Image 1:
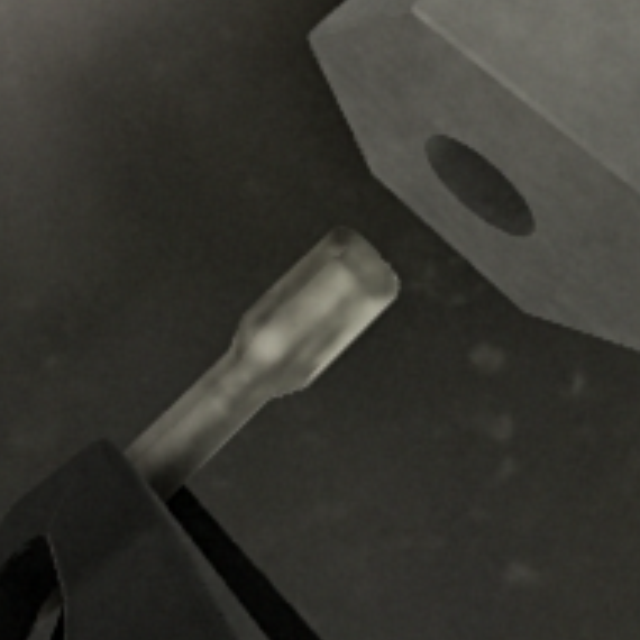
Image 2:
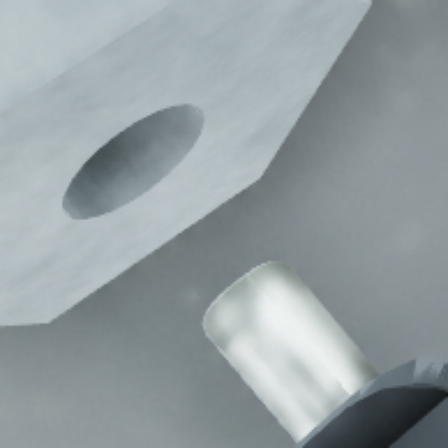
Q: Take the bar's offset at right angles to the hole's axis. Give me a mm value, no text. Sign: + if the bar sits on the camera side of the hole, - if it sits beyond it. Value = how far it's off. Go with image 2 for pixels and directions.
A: -5.2
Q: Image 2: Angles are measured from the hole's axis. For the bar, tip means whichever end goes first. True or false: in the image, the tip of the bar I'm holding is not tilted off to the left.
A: False
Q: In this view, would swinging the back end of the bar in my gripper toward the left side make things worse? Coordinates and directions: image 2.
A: No
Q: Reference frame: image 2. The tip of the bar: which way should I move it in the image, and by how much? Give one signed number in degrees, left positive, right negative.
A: -2°
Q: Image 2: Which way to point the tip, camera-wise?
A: Away from the camera.
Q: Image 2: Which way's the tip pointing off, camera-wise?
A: Toward the camera.
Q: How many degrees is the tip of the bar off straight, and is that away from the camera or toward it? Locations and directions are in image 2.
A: 4°, toward the camera
